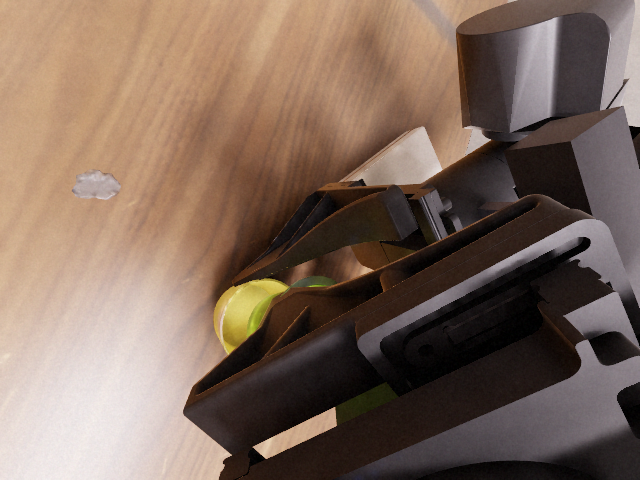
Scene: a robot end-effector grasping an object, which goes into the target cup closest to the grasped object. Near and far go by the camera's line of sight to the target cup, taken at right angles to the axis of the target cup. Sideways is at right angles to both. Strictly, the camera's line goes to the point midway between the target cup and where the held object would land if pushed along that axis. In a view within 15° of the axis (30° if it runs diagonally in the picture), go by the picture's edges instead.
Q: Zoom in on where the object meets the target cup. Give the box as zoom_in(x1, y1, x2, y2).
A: zoom_in(170, 220, 350, 400)
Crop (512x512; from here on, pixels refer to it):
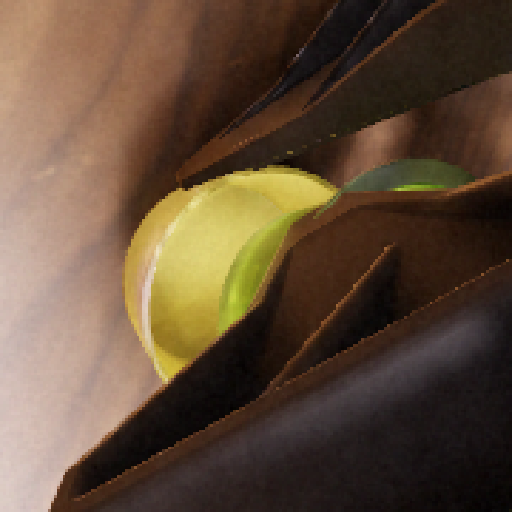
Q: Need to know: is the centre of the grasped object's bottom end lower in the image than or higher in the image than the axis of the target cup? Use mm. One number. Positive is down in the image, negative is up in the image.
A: 0.0
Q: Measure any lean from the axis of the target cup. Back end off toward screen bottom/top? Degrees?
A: Toward screen top, 8°
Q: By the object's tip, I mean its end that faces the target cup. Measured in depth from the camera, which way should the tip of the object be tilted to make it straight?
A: Away from the camera
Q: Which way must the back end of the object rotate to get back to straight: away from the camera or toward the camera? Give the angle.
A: Toward the camera, 4°
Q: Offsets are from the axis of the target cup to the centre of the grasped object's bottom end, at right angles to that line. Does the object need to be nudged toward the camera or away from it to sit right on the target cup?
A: Toward it
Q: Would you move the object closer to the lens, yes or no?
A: Yes
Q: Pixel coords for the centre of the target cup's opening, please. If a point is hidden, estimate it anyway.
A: [267, 294]
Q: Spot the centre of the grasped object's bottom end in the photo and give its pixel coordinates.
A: [305, 310]
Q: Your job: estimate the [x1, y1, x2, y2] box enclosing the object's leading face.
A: [215, 209, 385, 416]
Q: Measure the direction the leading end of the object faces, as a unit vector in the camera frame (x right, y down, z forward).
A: [-0.65, 0.11, 0.75]
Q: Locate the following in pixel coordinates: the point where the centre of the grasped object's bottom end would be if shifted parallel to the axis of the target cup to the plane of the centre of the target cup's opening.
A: [277, 298]
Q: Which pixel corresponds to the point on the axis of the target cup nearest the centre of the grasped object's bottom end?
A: [295, 306]
